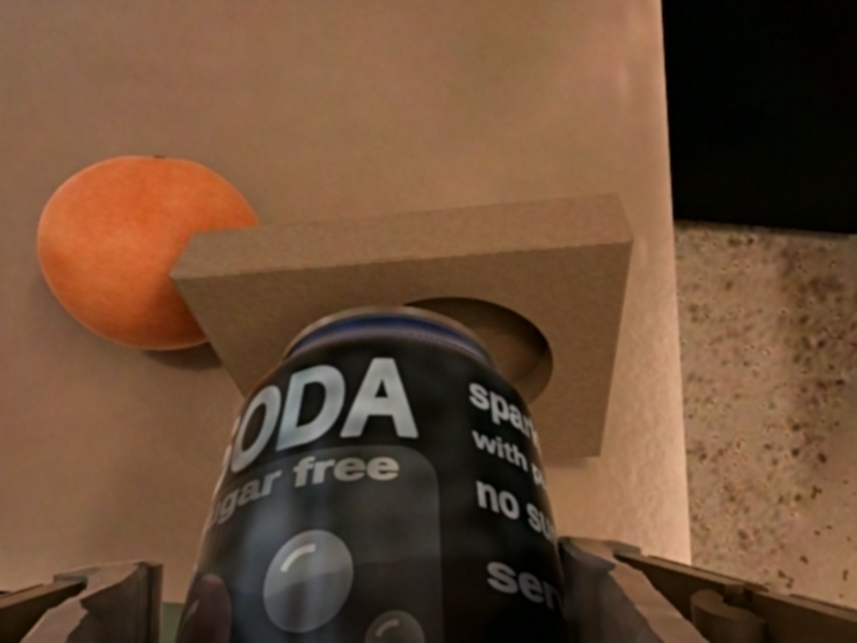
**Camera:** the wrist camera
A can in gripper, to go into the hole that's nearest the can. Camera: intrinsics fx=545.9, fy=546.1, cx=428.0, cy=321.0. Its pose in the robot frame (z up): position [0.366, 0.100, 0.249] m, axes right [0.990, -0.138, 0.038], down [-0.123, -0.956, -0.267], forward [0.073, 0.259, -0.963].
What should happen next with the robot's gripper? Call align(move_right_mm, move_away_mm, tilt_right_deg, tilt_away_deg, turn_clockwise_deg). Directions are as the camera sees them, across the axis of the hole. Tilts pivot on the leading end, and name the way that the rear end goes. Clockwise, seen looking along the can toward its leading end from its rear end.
align(16.6, 20.4, -3, 3, 0)
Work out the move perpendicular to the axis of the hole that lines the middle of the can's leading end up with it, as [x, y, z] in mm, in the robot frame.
[14.7, -13.1, -17.5]
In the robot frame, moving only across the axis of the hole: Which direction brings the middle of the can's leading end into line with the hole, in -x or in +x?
+x
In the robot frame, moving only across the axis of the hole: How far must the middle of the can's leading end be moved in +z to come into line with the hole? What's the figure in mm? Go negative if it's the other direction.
-17
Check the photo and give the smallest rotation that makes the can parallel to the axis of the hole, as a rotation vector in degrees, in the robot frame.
[2, -2, -3]
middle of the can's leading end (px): [390, 386]
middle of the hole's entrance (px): [452, 369]
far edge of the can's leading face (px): [390, 449]
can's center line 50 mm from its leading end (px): [380, 598]
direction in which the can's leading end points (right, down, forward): [-0.02, -0.68, 0.74]
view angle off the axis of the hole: 50°
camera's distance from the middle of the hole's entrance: 16.7 cm
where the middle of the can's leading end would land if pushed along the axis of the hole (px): [398, 319]
